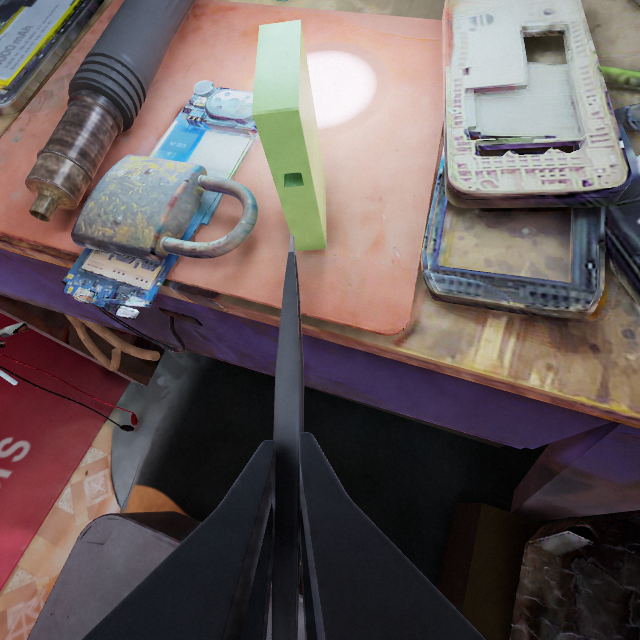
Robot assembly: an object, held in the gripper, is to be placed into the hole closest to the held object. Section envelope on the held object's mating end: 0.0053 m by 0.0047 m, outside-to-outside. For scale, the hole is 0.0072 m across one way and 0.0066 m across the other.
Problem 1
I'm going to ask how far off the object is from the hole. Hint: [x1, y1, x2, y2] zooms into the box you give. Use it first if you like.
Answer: [170, 150, 380, 360]
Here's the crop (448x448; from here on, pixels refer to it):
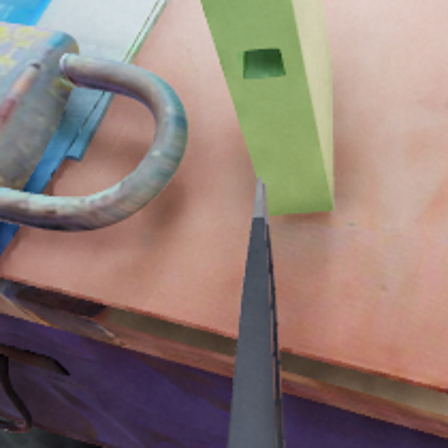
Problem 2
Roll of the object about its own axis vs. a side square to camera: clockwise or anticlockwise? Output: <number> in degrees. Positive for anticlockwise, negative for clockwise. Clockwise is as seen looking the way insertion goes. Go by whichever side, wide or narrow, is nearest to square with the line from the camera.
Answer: 18
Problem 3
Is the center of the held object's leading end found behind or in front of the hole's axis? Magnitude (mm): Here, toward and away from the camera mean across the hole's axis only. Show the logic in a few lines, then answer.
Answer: Leading end at (261, 180), hole at (261, 64)
Gap along the axis ≈ 24.5 mm
Pushed straight in, it lands at (265, 54)
Its miss has a component of 9.9 px toward the viewer
Scale that way ≈ 4.44 px/mm
Offset = 9.9 / 4.44 = 2.2 mm
Answer: 2.2 mm in front
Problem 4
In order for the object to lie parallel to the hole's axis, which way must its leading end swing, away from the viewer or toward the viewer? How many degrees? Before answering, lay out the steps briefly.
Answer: Leading end at (261, 180)
30 mm back along its center line: (257, 371)
If it were straight, that would be at (256, 364)
The difference has a component of 7.6 px away from the viewer
At about 2.92 px/mm, that's 7.6 / 2.92 = 2.6 mm
Its back end leans asin(2.6 / 30) = 5° that way, so its leading end points toward the viewer
Answer: 5° away
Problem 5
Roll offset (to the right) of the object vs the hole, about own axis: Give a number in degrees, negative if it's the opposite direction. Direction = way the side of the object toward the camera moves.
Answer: -6
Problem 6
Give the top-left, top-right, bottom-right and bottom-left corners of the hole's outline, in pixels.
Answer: (235, 51), (279, 47), (286, 76), (243, 80)
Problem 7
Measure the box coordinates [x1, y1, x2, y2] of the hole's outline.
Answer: [235, 47, 286, 80]
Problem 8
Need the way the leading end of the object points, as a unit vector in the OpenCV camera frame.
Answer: [0.00, -0.95, 0.33]
